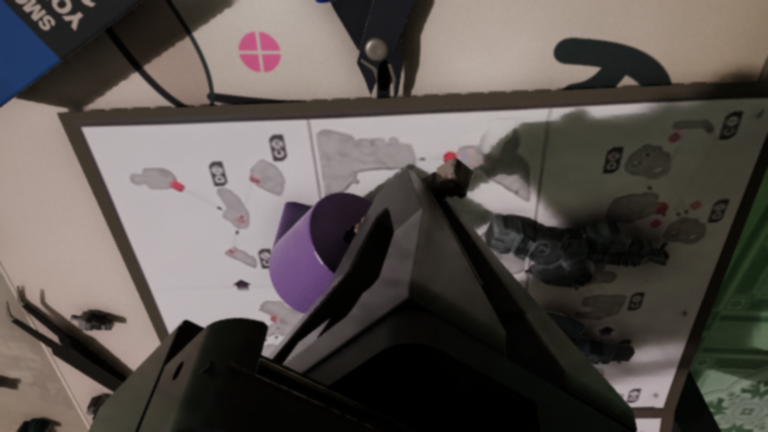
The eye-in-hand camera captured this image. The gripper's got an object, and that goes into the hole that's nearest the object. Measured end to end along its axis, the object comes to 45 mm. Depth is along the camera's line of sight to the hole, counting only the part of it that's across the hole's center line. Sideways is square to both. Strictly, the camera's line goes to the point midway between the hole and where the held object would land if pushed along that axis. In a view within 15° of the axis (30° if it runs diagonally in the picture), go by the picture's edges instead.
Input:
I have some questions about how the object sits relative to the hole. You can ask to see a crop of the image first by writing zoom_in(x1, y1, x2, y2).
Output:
zoom_in(310, 180, 410, 280)
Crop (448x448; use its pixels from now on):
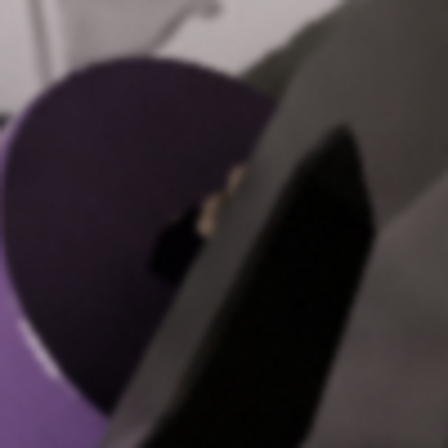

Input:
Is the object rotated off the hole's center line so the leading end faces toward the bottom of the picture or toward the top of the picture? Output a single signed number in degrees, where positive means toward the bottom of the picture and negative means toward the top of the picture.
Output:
-6

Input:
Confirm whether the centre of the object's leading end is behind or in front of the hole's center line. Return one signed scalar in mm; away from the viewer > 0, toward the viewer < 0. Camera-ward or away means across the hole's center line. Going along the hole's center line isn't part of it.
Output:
+3.0

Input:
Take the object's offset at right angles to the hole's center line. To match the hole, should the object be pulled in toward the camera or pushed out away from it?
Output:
Pulled in
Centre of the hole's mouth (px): [203, 255]
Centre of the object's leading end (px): [242, 219]
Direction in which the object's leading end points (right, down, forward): [-0.60, 0.35, 0.73]
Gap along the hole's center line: 2.3 mm
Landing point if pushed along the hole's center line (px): [226, 233]
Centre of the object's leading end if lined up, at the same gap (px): [219, 241]
